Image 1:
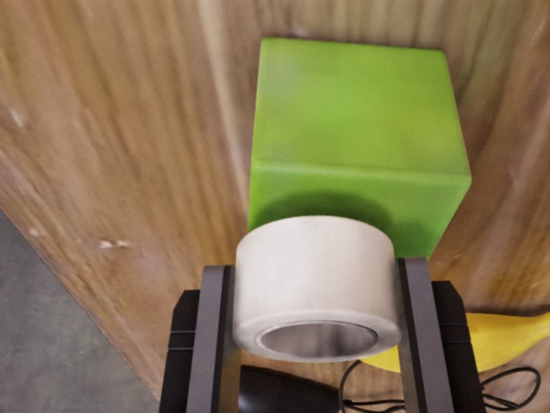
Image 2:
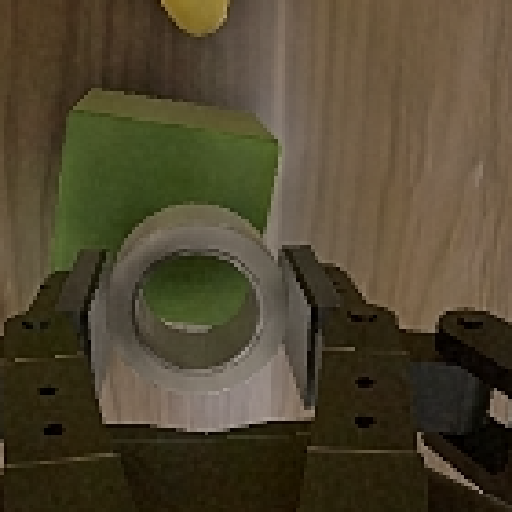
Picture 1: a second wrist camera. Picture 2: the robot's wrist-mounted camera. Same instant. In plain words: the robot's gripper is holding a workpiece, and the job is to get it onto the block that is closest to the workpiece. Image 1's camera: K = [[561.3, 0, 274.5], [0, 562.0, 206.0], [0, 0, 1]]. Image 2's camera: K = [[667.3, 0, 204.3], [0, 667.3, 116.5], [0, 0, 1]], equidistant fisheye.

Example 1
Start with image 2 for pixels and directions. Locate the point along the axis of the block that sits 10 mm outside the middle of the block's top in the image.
[160, 240]
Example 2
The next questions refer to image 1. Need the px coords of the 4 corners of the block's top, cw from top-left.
[250, 165], [475, 182], [415, 286], [245, 274]
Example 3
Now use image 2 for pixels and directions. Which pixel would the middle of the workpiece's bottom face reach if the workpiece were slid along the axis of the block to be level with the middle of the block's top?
[192, 264]
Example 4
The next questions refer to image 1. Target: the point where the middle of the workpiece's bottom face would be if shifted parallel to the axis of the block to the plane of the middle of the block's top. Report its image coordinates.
[314, 214]
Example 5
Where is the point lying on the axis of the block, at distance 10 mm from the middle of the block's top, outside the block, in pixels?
[346, 265]
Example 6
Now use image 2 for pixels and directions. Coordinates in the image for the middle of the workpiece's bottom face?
[194, 281]
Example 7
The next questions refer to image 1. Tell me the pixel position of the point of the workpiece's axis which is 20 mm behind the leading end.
[316, 328]
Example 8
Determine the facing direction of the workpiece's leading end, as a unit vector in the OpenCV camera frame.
[0.01, -0.86, 0.50]
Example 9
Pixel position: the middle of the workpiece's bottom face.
[314, 252]
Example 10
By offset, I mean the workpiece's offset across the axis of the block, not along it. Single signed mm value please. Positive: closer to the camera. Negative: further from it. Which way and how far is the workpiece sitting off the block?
10.2
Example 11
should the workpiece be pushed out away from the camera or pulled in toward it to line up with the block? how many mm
pushed out away from the camera, 10.2 mm
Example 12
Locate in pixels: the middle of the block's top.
[345, 234]
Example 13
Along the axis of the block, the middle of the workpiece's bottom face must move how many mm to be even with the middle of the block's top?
11.9 mm
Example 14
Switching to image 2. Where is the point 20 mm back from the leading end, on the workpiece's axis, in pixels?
[197, 308]
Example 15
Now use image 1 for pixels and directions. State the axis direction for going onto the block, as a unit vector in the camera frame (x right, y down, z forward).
[0.04, -0.81, 0.59]
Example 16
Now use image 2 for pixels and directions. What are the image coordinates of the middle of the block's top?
[160, 228]
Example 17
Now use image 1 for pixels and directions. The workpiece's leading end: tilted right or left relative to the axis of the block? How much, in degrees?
Left, 1°
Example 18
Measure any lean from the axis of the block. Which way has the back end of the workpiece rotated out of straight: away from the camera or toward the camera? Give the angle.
Away from the camera, 6°
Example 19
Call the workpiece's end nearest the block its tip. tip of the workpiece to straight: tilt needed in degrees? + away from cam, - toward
+6°
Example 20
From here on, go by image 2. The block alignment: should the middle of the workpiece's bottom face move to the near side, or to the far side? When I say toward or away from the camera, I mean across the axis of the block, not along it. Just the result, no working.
Near side
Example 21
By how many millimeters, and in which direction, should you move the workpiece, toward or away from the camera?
10.5 mm toward the camera
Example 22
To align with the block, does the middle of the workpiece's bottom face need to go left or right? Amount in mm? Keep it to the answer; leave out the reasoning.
Left, 7.9 mm
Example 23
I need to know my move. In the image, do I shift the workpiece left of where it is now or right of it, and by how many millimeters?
Left of it, 7.9 mm
